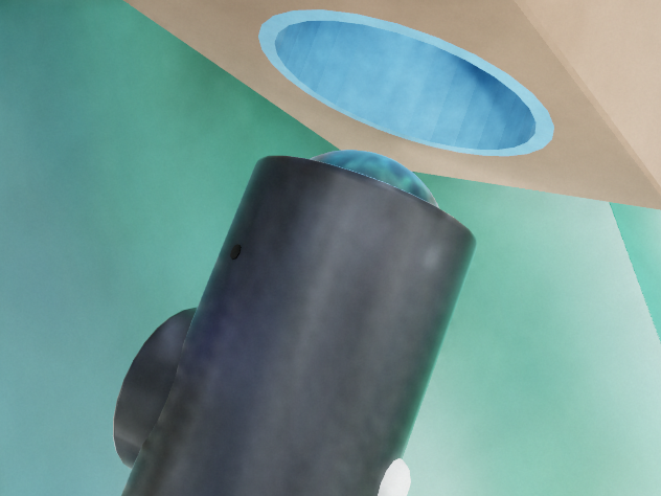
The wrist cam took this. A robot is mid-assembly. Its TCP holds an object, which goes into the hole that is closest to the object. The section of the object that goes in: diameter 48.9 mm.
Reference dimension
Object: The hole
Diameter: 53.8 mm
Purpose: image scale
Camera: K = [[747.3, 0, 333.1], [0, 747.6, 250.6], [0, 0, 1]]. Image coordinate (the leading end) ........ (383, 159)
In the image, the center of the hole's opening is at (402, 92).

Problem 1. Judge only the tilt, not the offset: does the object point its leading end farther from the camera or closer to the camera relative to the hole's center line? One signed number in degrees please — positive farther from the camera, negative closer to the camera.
2

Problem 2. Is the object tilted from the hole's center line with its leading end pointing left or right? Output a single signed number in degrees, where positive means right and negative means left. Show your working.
Leading end at (383, 159)
50 mm back along its center line: (297, 384)
If it were straight, that would be at (300, 384)
The difference has a component of 2.5 px left
At about 4.91 px/mm, that's 2.5 / 4.91 = 0.5 mm
Its rear end leans asin(0.5 / 50) = 1° that way, so its leading end points right
Final answer: 1

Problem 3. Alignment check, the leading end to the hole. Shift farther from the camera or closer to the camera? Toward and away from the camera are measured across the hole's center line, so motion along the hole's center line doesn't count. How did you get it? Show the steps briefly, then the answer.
Leading end at (383, 159), hole at (402, 92)
Gap along the axis ≈ 11.4 mm
Pushed straight in, it lands at (401, 110)
Its miss has a component of 17.3 px farther from the camera
Scale that way ≈ 1.57 px/mm
Offset = 17.3 / 1.57 = 11.0 mm
Final answer: closer
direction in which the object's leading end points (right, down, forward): [0.35, -0.93, 0.13]
